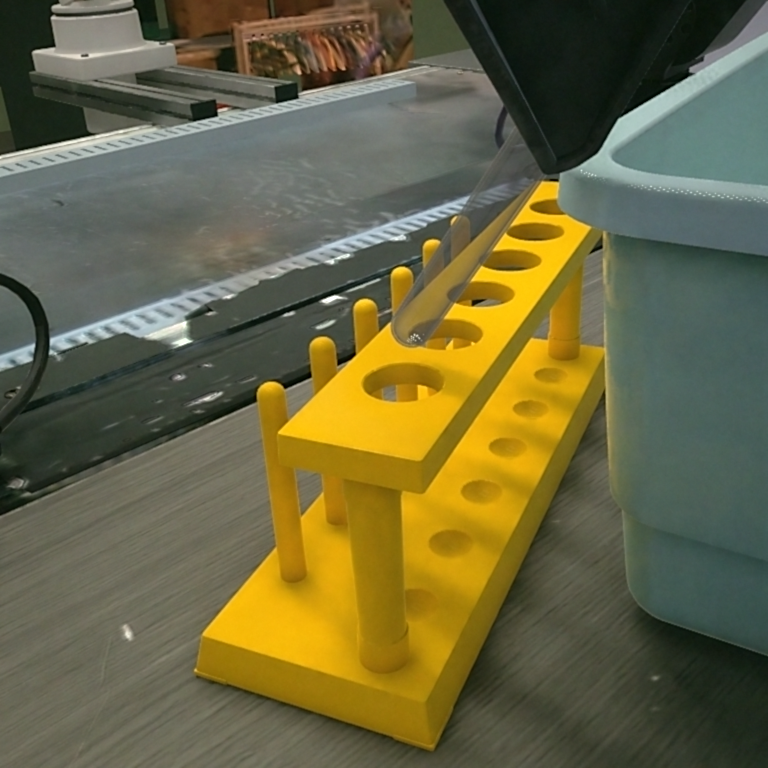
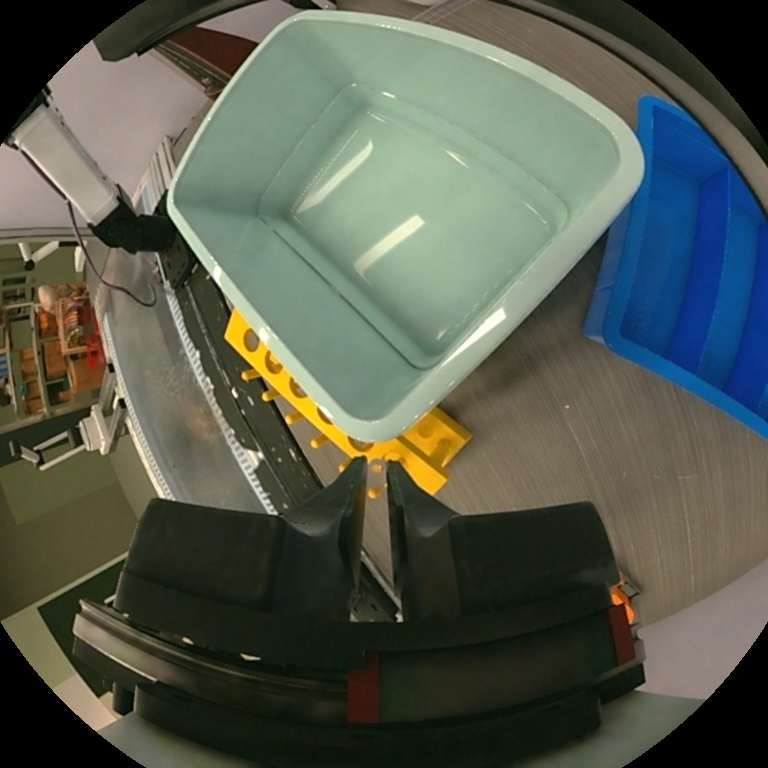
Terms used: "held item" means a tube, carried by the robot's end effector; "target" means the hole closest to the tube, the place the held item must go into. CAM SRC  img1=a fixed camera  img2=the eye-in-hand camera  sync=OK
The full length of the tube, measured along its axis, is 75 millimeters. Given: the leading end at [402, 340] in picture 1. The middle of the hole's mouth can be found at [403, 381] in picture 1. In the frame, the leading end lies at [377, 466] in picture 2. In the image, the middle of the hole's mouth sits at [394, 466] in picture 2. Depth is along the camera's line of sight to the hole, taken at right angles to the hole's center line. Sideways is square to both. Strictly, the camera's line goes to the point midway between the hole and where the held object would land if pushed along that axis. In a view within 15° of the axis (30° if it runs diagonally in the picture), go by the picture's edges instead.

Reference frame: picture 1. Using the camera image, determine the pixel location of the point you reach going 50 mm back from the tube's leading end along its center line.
[494, 204]
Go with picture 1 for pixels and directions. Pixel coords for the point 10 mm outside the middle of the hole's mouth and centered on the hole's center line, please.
[401, 347]
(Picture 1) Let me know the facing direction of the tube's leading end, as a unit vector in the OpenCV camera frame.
[-0.42, 0.61, 0.68]
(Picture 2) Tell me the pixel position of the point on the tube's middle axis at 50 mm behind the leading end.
[376, 471]
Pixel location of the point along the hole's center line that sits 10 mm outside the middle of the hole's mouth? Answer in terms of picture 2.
[388, 472]
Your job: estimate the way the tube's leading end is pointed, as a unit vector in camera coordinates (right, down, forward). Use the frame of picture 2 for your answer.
[-0.02, 0.20, 0.98]
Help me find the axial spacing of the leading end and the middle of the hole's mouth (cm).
0.7 cm
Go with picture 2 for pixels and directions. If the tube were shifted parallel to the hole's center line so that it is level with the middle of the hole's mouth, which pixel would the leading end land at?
[381, 461]
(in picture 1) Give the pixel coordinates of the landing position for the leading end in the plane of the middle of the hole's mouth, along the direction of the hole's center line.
[403, 364]
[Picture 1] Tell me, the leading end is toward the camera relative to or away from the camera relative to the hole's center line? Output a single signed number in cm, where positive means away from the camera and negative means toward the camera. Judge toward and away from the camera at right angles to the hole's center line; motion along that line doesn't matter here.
+1.0
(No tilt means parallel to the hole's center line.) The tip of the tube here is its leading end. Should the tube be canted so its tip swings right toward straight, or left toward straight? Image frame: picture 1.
Right
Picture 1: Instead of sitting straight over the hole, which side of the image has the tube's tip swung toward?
Left
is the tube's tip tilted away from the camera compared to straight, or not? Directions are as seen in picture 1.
yes
